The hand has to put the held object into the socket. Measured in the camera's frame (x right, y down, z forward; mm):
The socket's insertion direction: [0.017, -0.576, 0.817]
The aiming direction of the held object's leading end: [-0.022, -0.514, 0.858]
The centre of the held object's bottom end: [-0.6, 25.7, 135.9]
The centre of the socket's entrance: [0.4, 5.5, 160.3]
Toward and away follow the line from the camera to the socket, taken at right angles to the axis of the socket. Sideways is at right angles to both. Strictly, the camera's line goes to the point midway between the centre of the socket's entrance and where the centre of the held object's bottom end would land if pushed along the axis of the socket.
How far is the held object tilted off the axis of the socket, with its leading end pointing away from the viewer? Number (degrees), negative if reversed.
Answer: 4
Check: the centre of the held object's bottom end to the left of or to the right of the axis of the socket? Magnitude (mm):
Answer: Left, 0.4 mm
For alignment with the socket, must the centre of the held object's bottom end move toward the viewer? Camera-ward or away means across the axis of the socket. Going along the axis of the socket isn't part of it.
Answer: Yes
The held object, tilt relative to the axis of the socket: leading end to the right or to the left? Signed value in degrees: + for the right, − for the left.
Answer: -2
